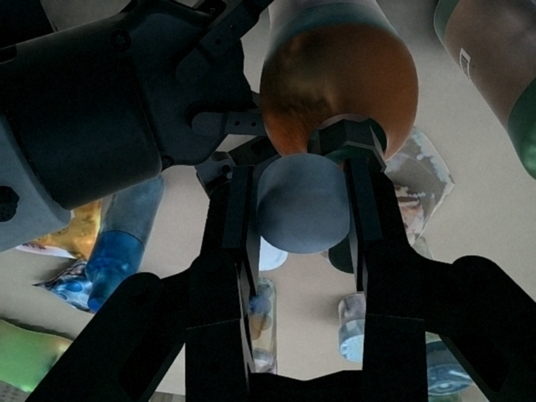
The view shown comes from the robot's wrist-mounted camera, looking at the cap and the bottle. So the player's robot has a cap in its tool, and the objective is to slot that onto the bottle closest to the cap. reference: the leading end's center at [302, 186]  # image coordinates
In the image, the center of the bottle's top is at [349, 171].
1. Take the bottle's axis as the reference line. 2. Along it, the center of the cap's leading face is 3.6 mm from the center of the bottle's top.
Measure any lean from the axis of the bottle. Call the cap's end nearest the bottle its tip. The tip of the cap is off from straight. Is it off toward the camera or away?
toward
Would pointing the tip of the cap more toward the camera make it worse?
Yes
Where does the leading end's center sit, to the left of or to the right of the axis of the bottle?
Left
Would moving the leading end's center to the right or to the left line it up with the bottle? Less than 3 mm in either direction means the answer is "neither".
Right
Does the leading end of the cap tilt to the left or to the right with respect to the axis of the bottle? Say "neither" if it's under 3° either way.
neither
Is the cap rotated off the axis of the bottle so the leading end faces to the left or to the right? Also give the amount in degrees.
Right, 1°
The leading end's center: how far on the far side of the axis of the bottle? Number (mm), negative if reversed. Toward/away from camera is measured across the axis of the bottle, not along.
1.1
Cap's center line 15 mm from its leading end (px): [303, 219]
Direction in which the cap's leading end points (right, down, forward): [0.03, -0.69, 0.72]
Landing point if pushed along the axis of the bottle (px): [302, 180]
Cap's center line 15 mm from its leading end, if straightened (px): [304, 217]
